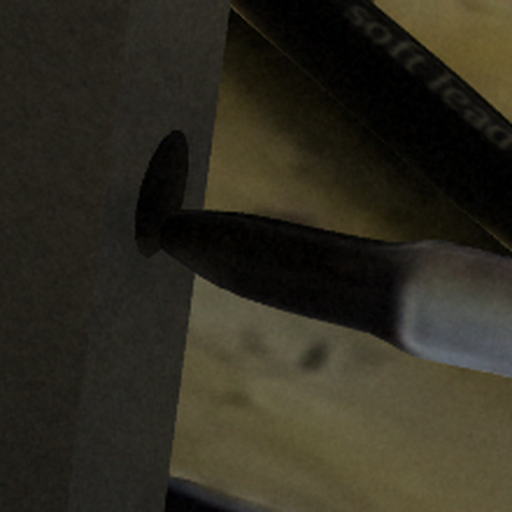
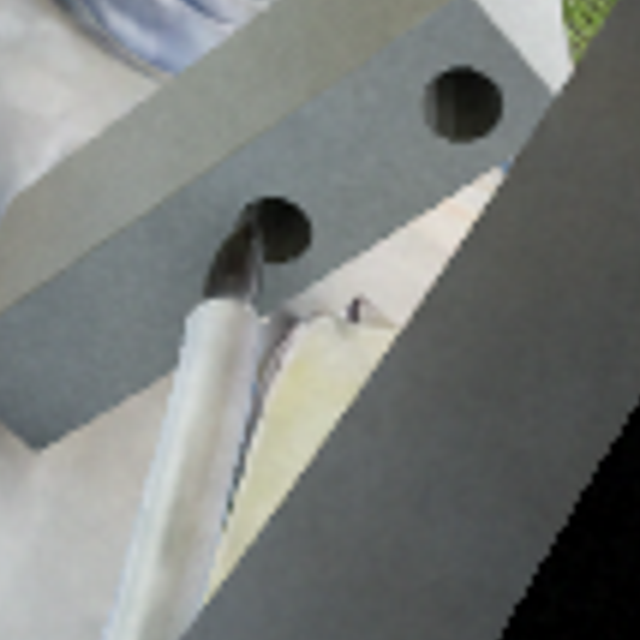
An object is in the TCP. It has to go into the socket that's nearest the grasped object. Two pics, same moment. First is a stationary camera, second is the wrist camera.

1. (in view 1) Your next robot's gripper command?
Shift the object 2.7 mm toward the top of the picture and 1.6 mm to the far side. Then guide it straight in.
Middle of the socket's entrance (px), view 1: [161, 194]
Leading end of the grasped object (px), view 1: [165, 229]
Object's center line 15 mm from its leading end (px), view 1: [329, 274]
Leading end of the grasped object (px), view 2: [249, 232]
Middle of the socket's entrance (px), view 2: [272, 231]
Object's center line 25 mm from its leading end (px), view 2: [221, 340]
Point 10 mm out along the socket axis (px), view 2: [263, 272]
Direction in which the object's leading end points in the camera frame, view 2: [0.18, -0.44, 0.88]
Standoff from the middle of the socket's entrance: 1.7 mm
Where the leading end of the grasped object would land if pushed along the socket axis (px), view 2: [250, 225]
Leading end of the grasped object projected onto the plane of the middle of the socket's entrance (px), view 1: [146, 224]
